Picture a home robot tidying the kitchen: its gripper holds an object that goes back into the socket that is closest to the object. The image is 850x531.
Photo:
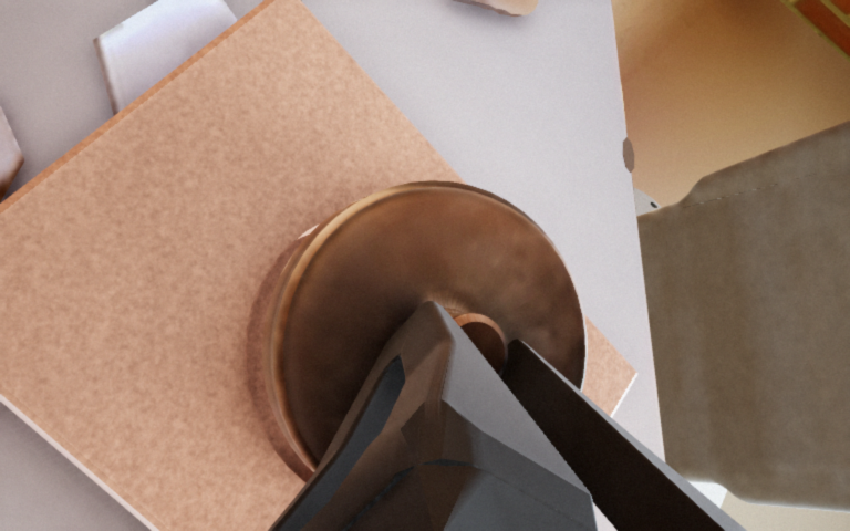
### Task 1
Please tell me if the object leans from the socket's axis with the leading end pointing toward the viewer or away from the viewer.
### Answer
away

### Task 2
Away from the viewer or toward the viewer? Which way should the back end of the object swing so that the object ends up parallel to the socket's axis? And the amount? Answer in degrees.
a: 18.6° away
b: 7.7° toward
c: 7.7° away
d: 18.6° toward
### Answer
c
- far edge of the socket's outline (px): (511, 327)
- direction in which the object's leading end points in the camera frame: [-0.38, 0.05, 0.93]
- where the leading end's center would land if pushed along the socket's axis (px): (392, 353)
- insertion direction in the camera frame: [-0.47, 0.20, 0.86]
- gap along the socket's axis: 14 mm

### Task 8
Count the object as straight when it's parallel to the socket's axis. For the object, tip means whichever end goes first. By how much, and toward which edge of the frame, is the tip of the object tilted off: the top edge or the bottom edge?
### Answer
7.6° toward the top edge

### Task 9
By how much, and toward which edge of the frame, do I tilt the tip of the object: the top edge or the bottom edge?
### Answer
7.6° toward the bottom edge
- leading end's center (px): (420, 346)
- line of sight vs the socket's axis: 26.3°
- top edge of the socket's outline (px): (361, 210)
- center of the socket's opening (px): (392, 354)
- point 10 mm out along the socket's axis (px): (412, 350)
